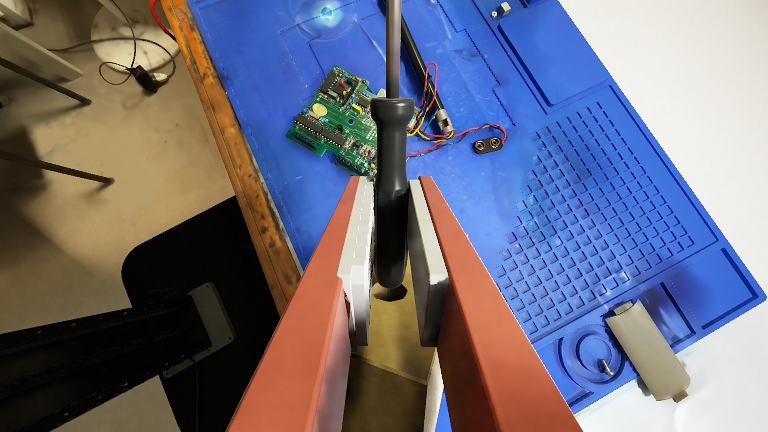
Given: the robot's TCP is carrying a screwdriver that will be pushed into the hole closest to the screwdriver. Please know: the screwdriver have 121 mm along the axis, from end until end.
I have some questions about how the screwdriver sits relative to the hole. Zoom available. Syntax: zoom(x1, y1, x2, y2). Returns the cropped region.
zoom(310, 170, 460, 320)
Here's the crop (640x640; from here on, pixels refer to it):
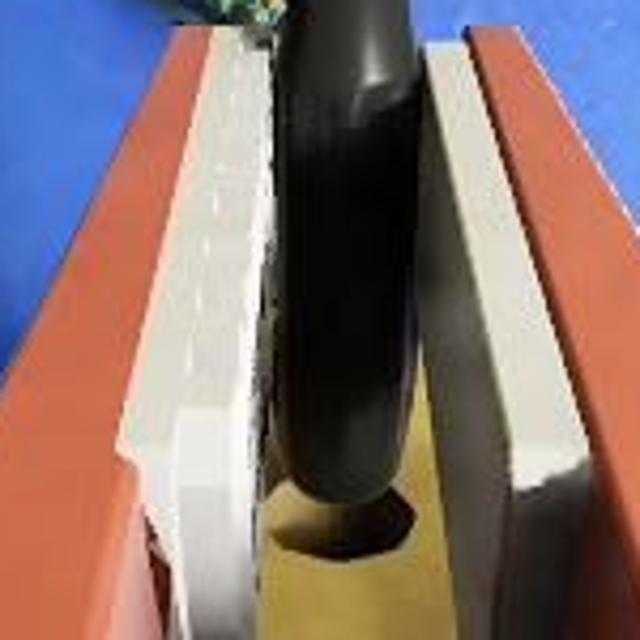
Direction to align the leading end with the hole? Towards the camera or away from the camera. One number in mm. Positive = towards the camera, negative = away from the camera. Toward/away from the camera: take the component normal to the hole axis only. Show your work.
Leading end at (340, 474), hole at (337, 514)
Gap along the axis ≈ 2.1 mm
Pushed straight in, it lands at (340, 496)
Its miss has a component of 17.4 px away from the camera
Scale that way ≈ 6.7 px/mm
Offset = 17.4 / 6.7 = 2.6 mm
=> 2.6
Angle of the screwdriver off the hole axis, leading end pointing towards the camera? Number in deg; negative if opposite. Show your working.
If it were straight, the screwdriver would be seen about 59° from end-on
It's seen about 46° from end-on
Its rear end leans 59 - 46 = 13° towards the camera, so its leading end points away from the camera
=> -13
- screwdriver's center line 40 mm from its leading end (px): (347, 16)
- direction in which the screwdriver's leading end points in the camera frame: [0.00, 0.87, 0.49]
